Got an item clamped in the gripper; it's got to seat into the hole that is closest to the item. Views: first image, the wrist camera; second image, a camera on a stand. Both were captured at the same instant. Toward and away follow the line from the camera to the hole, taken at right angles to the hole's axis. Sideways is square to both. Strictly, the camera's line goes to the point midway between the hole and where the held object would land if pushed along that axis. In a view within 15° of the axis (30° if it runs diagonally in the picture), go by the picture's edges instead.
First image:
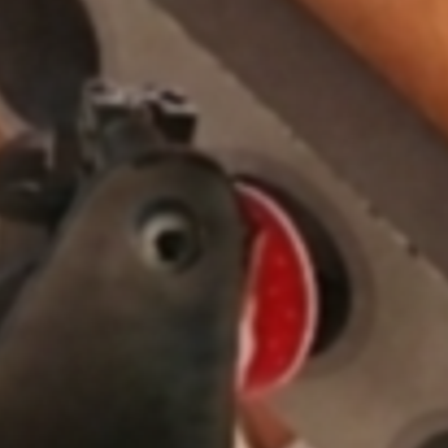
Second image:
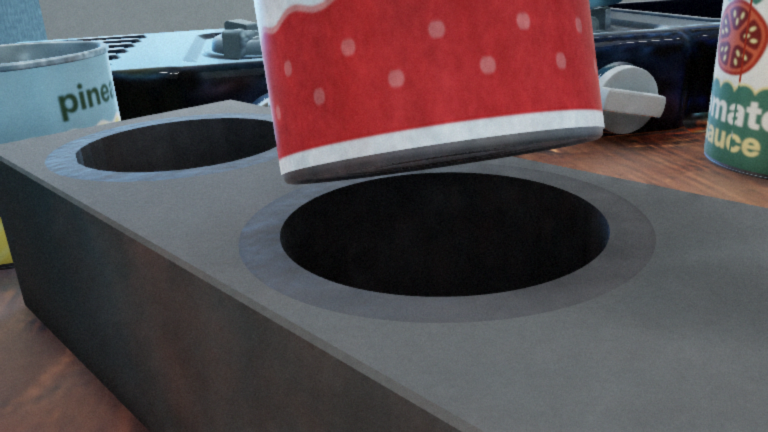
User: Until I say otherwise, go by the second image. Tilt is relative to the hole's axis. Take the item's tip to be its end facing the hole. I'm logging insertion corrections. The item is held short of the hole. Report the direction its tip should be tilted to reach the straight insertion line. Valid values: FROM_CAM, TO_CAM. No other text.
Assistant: FROM_CAM
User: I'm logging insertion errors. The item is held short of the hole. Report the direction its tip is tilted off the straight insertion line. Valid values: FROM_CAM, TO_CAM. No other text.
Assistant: TO_CAM
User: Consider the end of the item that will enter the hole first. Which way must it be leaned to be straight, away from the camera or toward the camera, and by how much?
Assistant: Away from the camera, 19°
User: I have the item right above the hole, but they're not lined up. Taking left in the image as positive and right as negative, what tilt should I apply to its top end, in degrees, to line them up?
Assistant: -7°
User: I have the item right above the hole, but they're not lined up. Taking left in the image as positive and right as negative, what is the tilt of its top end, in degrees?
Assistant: 7°
